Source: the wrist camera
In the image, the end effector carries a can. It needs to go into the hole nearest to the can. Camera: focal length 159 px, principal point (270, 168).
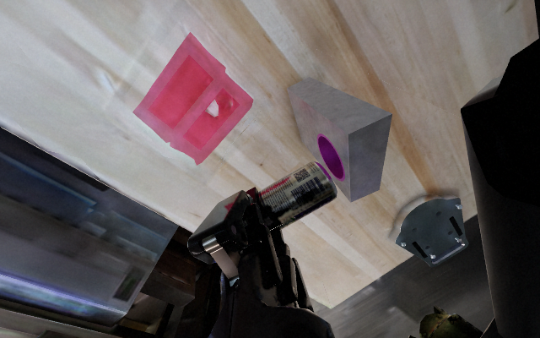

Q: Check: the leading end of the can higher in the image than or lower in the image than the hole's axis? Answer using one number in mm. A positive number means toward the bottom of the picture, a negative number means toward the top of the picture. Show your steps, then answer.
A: Leading end at (326, 177), hole at (329, 157)
Gap along the axis ≈ 15.1 mm
Pushed straight in, it lands at (337, 172)
Its miss has a component of 16.9 px toward the bottom of the picture
Scale that way ≈ 0.83 px/mm
Offset = 16.9 / 0.83 = 20.4 mm
So: +20.4
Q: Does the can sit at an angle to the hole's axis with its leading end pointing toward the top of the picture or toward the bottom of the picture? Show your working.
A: Leading end at (326, 177)
50 mm back along its center line: (290, 198)
If it were straight, that would be at (288, 194)
The difference has a component of 3.7 px toward the bottom of the picture
At about 0.83 px/mm, that's 3.7 / 0.83 = 4.5 mm
Its rear end leans asin(4.5 / 50) = 5° that way, so its leading end points toward the top of the picture
So: Up
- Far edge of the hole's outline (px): (324, 161)
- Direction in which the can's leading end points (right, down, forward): [0.86, -0.50, -0.05]
